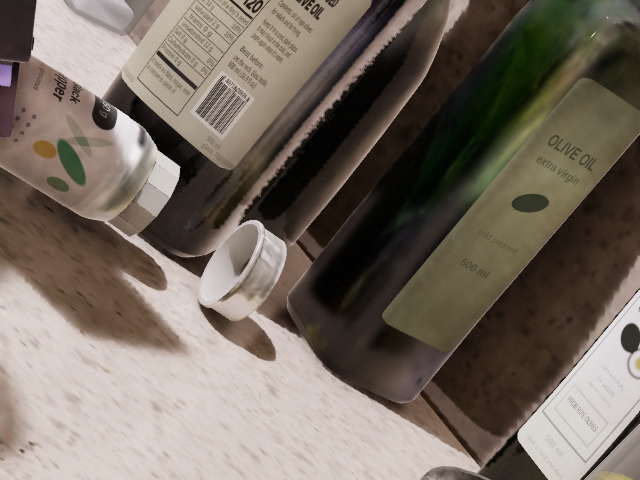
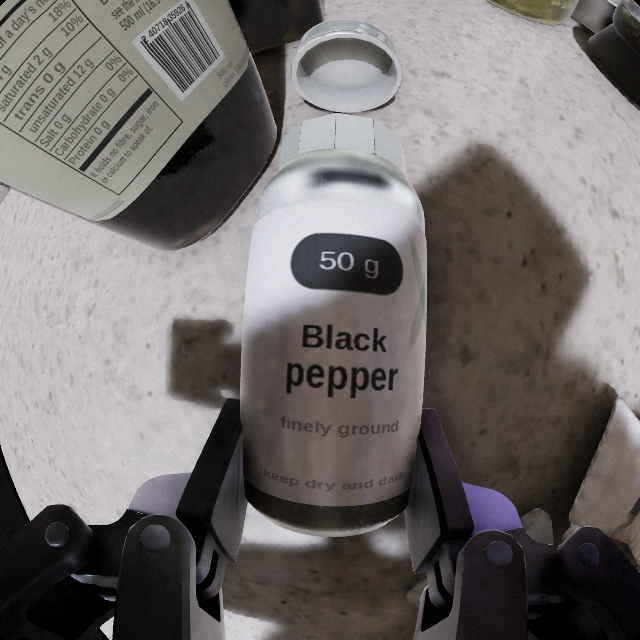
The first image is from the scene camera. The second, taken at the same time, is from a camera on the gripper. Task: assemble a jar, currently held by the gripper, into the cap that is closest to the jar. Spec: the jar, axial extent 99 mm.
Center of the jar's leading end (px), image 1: (151, 199)
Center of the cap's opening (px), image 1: (229, 262)
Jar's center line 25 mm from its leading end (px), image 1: (104, 165)
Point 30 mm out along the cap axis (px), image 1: (175, 224)
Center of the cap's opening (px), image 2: (346, 76)
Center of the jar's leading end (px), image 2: (342, 156)
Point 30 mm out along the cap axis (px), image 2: (348, 128)
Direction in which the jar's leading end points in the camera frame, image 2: [0.06, -0.99, 0.14]
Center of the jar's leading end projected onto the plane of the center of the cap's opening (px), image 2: (341, 72)
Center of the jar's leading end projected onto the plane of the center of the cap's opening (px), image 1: (232, 256)

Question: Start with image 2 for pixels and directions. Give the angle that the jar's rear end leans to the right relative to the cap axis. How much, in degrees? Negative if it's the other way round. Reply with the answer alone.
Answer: -1

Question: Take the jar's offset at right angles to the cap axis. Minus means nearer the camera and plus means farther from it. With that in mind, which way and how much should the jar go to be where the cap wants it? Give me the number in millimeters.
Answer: +2 mm

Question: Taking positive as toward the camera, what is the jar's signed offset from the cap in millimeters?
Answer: +2 mm

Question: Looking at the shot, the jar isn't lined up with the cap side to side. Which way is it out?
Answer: Left

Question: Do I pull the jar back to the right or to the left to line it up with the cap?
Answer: right
